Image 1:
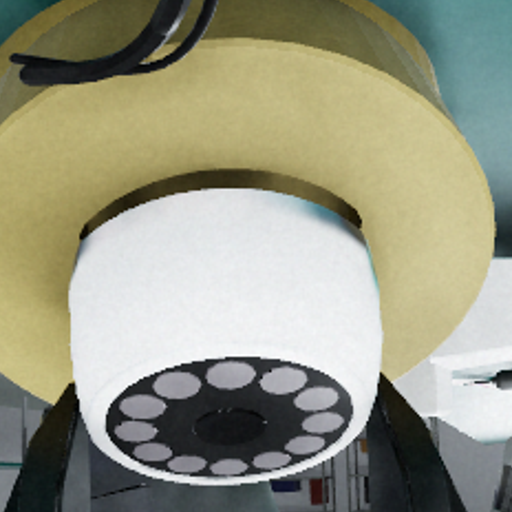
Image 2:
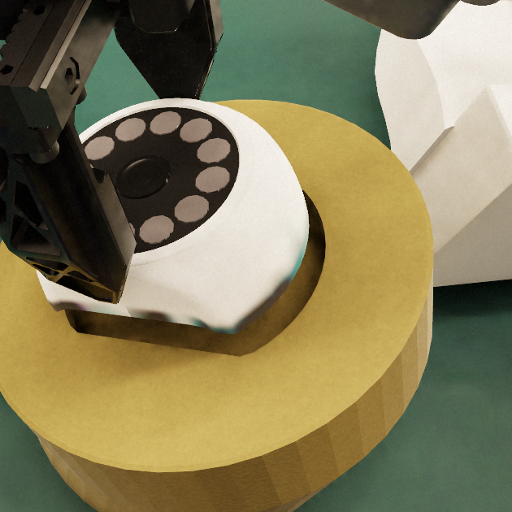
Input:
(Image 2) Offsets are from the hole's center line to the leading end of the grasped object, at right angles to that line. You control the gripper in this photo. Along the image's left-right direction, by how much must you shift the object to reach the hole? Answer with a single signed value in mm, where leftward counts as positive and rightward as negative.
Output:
-2.8 mm

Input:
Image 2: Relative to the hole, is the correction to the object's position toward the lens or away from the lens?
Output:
Toward the lens

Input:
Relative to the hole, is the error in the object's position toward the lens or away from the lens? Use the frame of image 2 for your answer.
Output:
Away from the lens

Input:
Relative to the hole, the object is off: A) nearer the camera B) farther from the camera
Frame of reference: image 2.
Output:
B
